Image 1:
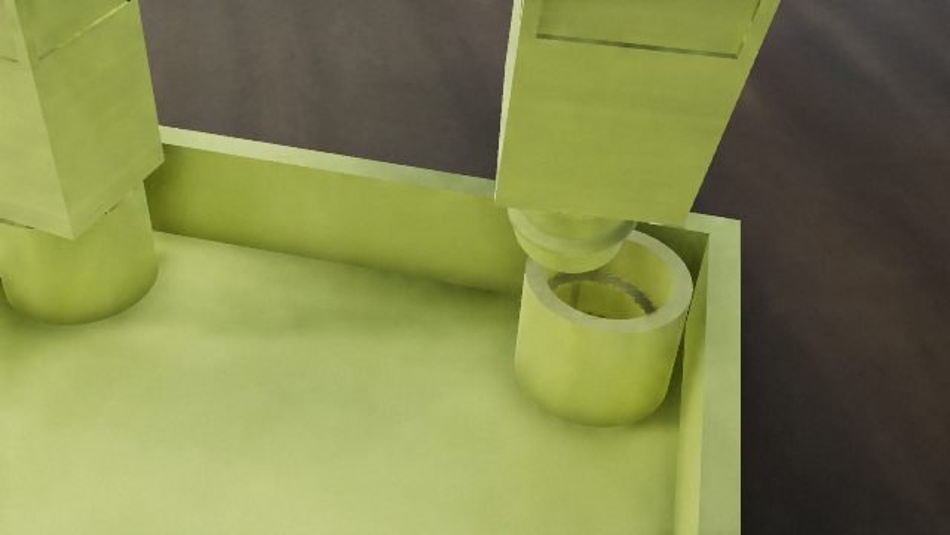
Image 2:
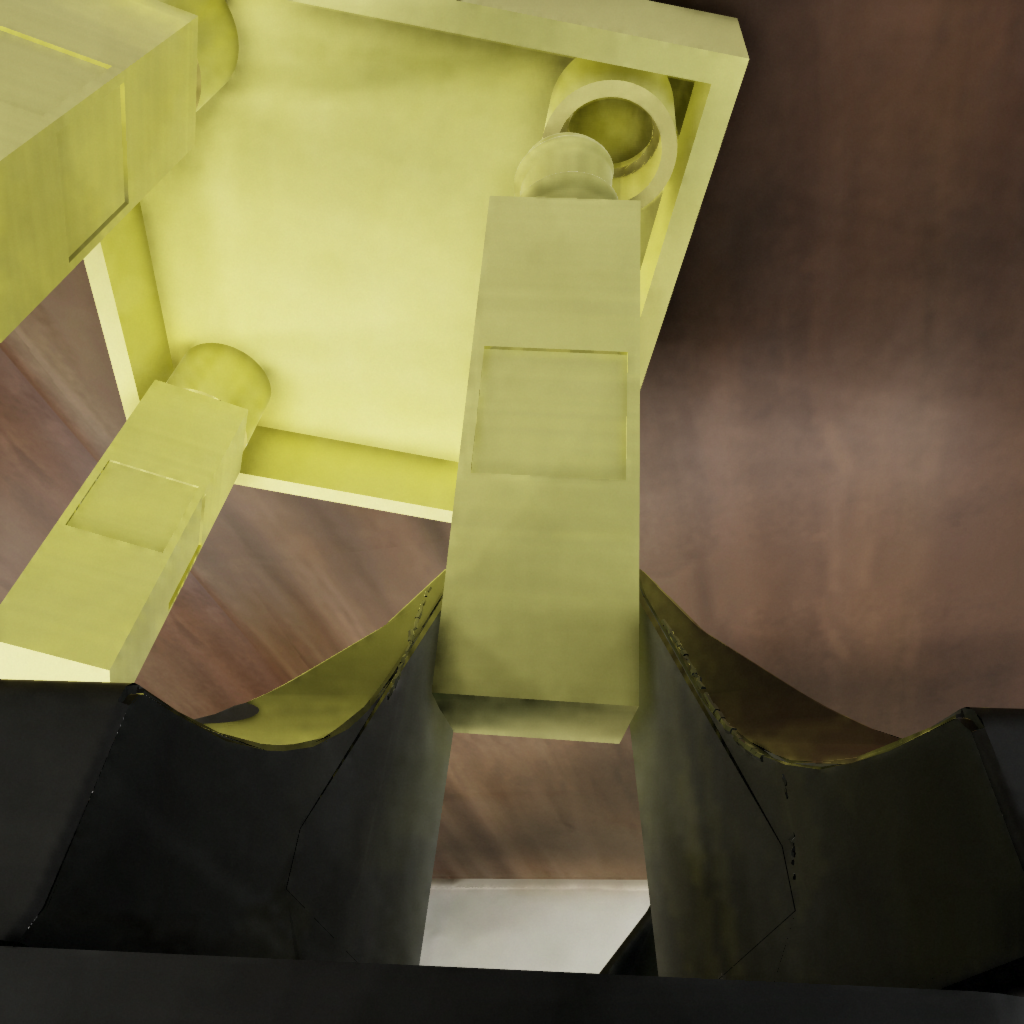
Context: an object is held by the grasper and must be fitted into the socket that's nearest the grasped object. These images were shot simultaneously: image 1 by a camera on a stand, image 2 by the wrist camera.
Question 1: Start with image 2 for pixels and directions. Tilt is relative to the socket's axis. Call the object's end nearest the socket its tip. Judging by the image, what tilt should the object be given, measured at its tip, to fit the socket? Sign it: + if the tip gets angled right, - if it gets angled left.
2.4°

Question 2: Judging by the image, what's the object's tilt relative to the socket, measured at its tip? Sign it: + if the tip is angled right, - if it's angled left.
-2.4°

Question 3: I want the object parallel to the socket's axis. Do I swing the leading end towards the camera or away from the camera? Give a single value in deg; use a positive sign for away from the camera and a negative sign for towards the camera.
18.0

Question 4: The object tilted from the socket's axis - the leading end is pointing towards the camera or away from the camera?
Towards

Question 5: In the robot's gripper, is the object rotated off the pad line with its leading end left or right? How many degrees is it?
2.0° right

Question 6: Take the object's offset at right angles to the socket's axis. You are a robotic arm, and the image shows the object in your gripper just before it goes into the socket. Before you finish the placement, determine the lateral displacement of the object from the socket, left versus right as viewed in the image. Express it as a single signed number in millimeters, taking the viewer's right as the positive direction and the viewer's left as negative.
-8.9 mm

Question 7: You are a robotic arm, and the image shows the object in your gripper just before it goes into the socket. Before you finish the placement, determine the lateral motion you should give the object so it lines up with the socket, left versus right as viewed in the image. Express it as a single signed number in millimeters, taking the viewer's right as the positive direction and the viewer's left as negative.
+8.9 mm

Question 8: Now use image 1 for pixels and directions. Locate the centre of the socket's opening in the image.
(608, 275)

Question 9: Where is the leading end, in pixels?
(568, 227)

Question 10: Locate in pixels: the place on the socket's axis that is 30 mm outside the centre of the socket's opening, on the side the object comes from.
(633, 142)

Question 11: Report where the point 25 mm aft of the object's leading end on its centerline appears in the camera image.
(591, 142)

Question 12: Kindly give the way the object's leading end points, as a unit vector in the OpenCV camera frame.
[-0.07, 0.53, 0.85]

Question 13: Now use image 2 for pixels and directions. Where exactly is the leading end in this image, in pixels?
(568, 168)

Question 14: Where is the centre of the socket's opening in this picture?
(608, 153)

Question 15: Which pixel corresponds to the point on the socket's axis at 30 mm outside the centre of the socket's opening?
(604, 211)

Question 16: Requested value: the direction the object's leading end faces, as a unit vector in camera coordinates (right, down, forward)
[0.07, -0.90, 0.44]

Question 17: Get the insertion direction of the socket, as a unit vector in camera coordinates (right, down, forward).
[0.11, -0.71, 0.69]

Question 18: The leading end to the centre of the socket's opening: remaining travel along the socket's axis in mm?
10.3 mm

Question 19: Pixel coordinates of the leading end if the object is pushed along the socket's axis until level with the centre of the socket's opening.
(570, 150)

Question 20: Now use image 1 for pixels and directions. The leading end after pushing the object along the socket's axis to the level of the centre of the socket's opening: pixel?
(562, 270)
